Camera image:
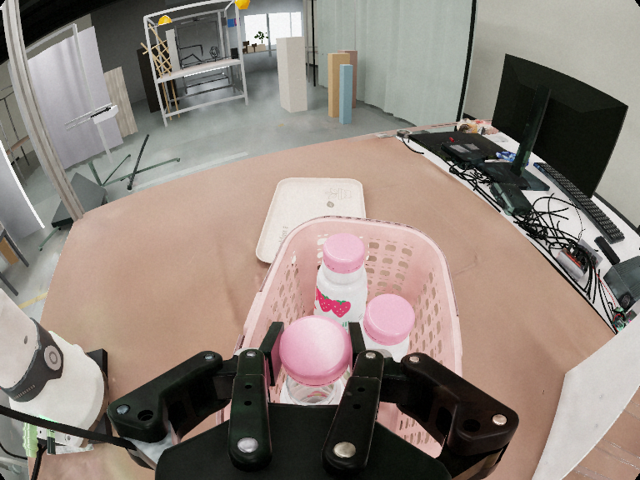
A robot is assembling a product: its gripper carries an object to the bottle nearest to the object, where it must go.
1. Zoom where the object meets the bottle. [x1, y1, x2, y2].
[250, 310, 380, 440]
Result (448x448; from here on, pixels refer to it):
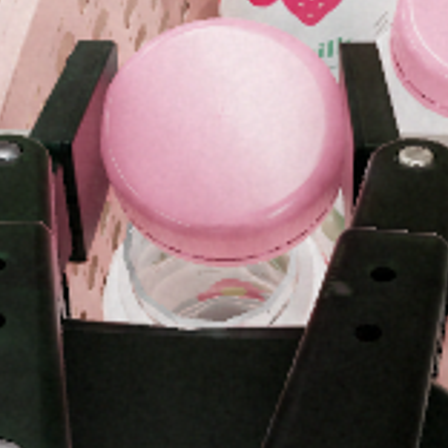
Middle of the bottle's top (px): (210,245)
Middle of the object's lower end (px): (227,157)
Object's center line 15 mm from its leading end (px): (222,120)
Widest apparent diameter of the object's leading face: 234 px
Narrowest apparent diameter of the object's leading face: 208 px
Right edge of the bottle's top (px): (299,234)
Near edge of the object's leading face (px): (241,266)
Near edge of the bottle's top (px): (220,328)
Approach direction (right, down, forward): [0.02, 0.73, 0.68]
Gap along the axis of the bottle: 2.8 cm
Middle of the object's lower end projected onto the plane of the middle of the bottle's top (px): (231,210)
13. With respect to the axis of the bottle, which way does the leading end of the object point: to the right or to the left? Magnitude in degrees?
Right, 1.0°
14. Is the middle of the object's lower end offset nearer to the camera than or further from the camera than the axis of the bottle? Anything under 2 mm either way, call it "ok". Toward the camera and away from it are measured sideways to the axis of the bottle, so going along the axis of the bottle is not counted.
Further
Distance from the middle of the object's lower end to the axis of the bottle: 0.8 cm
